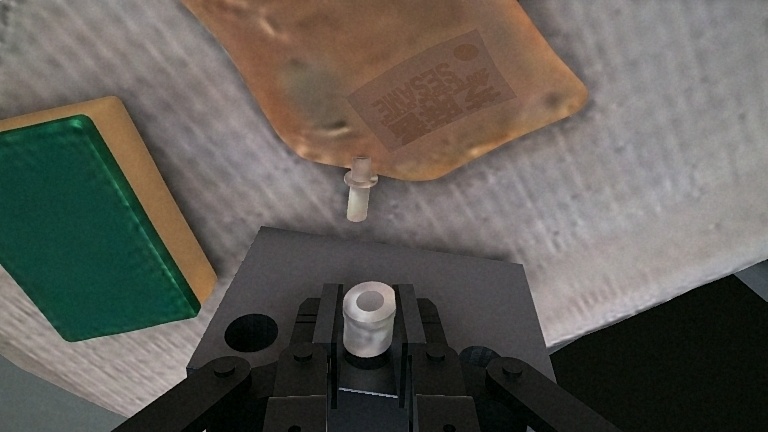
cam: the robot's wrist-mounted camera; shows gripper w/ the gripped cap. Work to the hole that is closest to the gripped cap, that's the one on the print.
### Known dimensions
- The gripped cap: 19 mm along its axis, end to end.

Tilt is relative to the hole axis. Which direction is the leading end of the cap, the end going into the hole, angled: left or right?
right
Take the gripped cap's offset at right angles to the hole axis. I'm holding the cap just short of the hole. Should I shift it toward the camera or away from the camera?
I should shift it away from the camera.
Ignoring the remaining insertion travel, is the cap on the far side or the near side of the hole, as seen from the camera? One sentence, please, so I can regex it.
It is on the near side.
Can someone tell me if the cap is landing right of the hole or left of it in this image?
It's landing left of it.
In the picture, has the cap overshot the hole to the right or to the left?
It has overshot to the left.
